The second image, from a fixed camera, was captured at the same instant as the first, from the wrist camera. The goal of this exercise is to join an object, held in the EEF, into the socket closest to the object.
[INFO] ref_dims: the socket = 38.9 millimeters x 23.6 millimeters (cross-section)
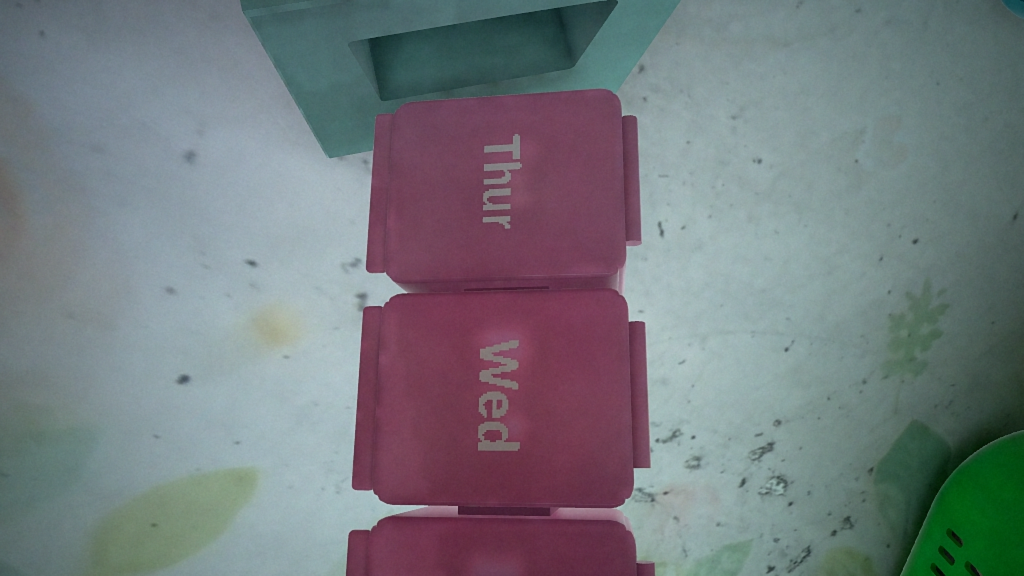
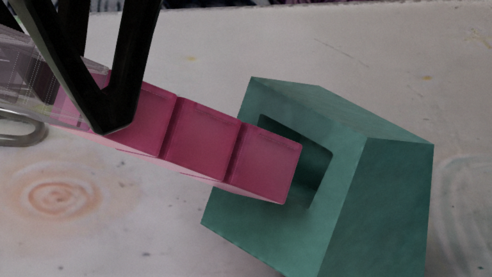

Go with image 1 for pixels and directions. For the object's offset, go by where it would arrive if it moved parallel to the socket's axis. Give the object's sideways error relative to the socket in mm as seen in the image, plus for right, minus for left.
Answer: +2.4 mm
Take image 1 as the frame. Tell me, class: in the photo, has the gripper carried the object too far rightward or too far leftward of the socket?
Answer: It has carried it too far rightward.
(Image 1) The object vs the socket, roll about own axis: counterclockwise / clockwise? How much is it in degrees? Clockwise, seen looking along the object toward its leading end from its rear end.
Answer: 14 degrees counterclockwise
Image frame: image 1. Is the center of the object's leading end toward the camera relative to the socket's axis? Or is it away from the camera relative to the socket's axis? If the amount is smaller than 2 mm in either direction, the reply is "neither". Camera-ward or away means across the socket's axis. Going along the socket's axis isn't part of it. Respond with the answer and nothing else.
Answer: Away
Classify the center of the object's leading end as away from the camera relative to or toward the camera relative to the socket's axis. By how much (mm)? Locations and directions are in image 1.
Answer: 3.2 mm away
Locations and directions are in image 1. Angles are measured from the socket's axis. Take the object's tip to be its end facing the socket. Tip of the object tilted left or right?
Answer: Right
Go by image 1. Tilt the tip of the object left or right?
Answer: Left
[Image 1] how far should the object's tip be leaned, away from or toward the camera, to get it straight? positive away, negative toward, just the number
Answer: -12°
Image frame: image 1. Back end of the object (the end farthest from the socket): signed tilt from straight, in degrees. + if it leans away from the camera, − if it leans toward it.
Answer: -12°
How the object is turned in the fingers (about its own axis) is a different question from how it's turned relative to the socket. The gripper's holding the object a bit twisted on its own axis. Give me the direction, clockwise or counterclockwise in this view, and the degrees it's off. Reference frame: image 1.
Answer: Counterclockwise, 9°
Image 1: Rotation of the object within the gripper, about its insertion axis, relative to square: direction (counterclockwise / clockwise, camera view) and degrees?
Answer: counterclockwise, 9°
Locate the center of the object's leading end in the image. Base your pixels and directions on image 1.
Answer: (514, 129)
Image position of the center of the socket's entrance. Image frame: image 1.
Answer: (482, 55)
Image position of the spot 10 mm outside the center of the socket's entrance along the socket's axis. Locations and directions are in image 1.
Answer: (496, 117)
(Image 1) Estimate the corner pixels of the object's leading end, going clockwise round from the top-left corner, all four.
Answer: (393, 100), (618, 83), (617, 154), (433, 165)
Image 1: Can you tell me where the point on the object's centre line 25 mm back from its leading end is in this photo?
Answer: (513, 281)
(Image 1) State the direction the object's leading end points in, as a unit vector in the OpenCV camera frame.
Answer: [0.01, -0.97, 0.25]
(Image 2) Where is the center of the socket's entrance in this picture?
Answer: (286, 161)
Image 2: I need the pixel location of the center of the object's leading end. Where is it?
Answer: (268, 169)
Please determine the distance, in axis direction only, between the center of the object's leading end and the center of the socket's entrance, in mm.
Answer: 11.6
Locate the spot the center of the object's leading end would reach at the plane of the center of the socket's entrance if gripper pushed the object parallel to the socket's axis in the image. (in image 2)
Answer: (289, 171)
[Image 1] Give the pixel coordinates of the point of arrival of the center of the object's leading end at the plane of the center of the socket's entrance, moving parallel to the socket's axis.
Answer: (498, 59)
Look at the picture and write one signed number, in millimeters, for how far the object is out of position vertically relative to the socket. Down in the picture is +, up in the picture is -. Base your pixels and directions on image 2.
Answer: +3.5 mm
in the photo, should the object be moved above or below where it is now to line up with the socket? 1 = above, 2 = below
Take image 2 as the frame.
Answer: 1
